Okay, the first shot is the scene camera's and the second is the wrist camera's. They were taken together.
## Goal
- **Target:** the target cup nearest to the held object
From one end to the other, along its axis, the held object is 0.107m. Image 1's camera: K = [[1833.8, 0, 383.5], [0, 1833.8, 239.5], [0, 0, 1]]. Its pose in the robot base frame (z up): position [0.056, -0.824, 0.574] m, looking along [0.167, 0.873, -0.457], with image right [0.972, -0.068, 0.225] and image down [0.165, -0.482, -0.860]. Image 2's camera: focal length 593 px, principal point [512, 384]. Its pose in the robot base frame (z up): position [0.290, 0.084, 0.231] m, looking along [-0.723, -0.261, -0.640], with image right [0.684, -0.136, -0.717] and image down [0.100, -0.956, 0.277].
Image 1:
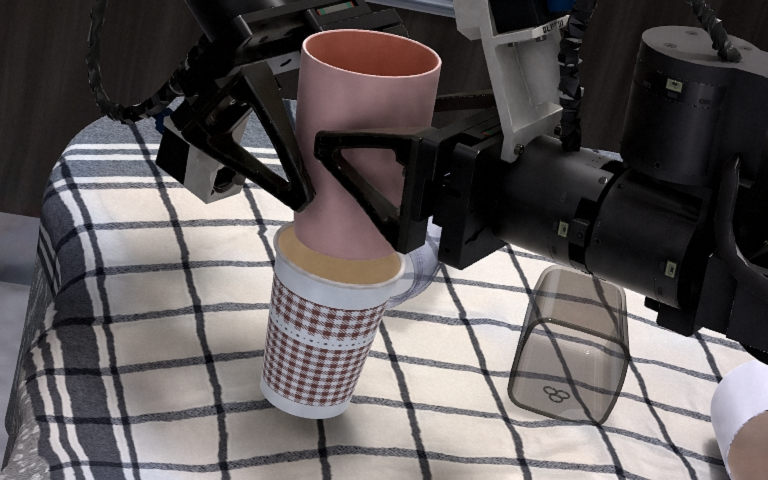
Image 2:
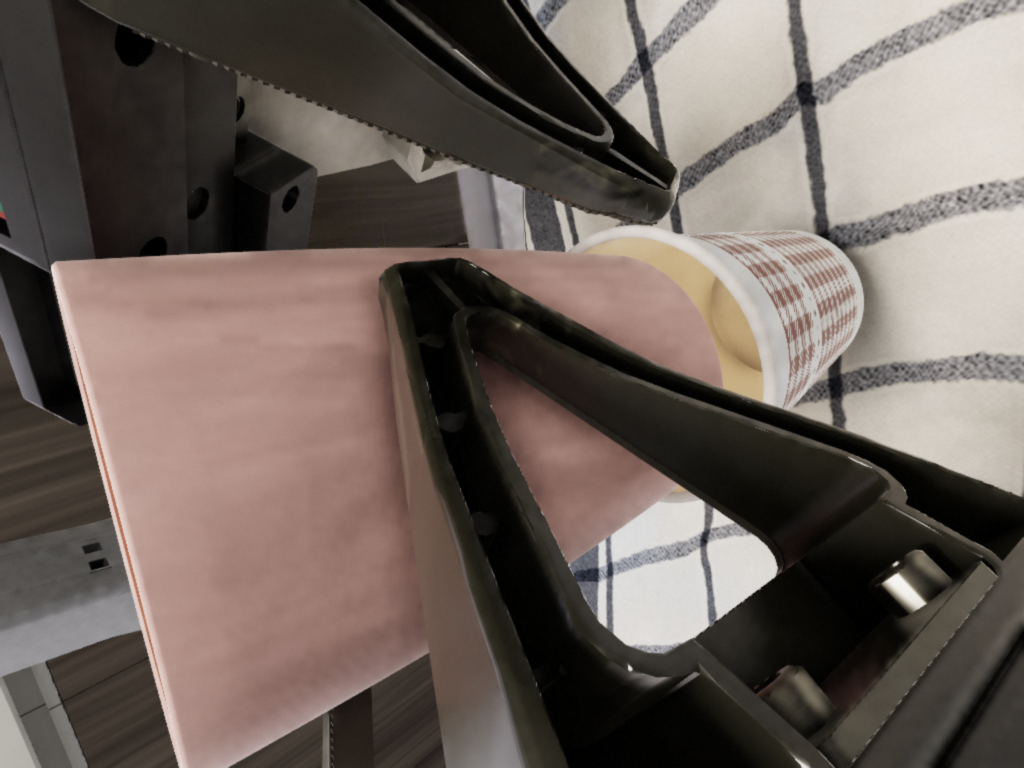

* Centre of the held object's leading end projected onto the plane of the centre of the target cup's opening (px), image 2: [639, 368]
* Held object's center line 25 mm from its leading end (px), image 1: [353, 196]
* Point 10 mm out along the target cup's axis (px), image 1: [344, 234]
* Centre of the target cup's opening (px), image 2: [632, 372]
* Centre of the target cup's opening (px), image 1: [340, 250]
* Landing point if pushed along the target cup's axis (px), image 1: [344, 250]
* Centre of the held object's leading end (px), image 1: [347, 238]
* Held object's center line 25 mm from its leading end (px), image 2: [546, 397]
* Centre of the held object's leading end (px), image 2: [622, 376]

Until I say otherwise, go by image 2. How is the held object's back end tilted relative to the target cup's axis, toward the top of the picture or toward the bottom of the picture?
Up

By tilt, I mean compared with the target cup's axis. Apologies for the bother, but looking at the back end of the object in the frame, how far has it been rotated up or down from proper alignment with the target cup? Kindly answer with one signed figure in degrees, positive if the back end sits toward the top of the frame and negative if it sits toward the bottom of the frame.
+6°

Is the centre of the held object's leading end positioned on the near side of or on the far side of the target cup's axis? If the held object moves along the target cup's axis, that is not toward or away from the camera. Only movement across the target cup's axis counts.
Near side

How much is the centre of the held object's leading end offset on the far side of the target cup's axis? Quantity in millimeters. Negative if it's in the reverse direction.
-2.7

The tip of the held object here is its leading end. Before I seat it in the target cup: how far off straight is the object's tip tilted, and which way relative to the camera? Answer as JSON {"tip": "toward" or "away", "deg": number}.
{"tip": "toward", "deg": 3}

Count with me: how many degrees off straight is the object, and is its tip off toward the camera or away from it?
3 degrees, toward the camera.

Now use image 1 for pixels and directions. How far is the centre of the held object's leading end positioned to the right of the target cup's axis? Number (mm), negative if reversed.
2.2

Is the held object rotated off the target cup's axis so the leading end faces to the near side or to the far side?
Near side

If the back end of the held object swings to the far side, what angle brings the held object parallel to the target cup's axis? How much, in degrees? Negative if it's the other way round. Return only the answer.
-3
